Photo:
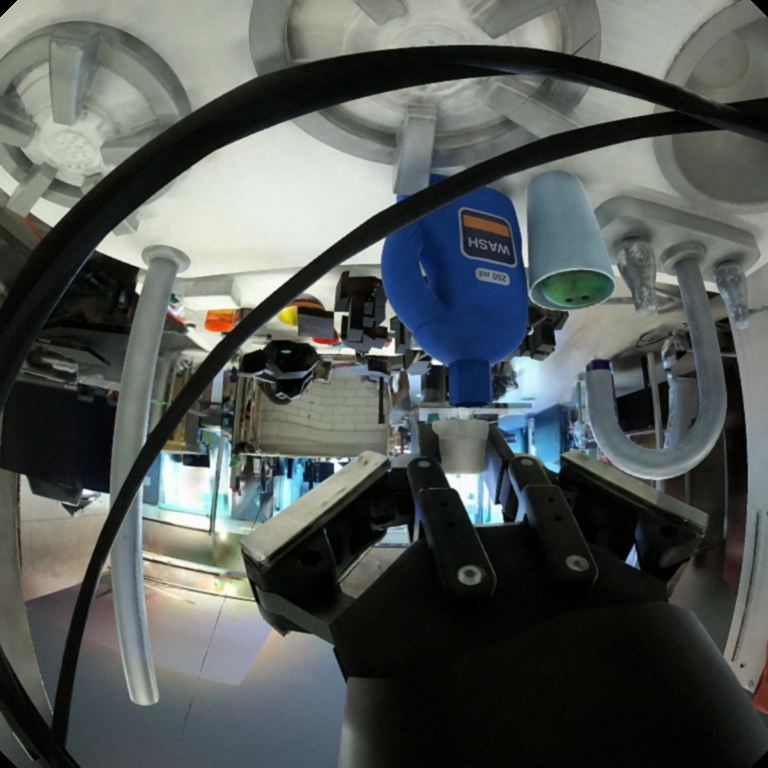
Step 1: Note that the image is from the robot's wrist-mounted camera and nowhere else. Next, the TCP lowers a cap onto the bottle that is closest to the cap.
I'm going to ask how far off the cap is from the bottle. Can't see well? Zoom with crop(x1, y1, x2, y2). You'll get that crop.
crop(400, 370, 520, 490)
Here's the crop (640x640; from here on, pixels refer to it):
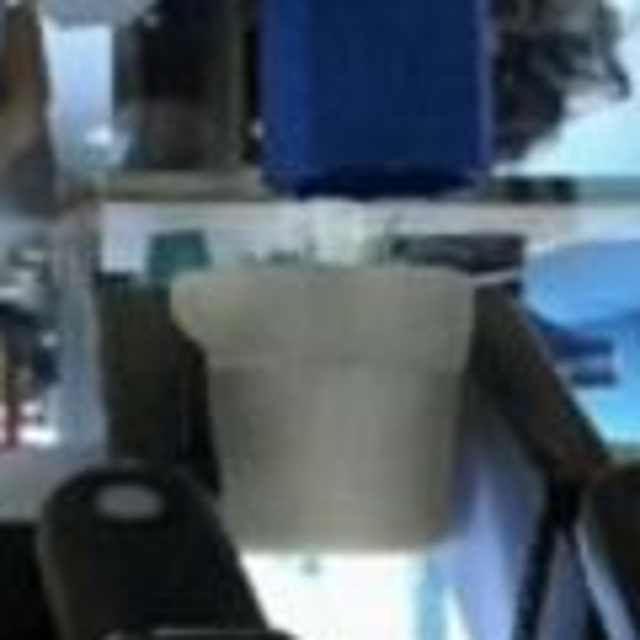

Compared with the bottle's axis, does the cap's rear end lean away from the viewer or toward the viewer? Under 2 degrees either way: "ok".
ok

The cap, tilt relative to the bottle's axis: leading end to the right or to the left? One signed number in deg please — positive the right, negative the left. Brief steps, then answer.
Leading end at [321, 277]
20 mm back along its center line: [318, 516]
If it were straight, that would be at [320, 516]
The difference has a component of 2.4 px to the left
At about 12.0 px/mm, that's 2.4 / 12.0 = 0.2 mm
Its rear end leans asin(0.2 / 20) = 1° that way, so its leading end points to the right
So: 1

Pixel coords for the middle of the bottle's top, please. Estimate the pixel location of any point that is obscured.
[379, 184]

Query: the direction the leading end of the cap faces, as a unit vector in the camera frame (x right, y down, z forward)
[0.03, -0.98, 0.20]

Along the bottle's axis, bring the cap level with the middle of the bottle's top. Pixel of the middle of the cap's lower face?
[320, 184]
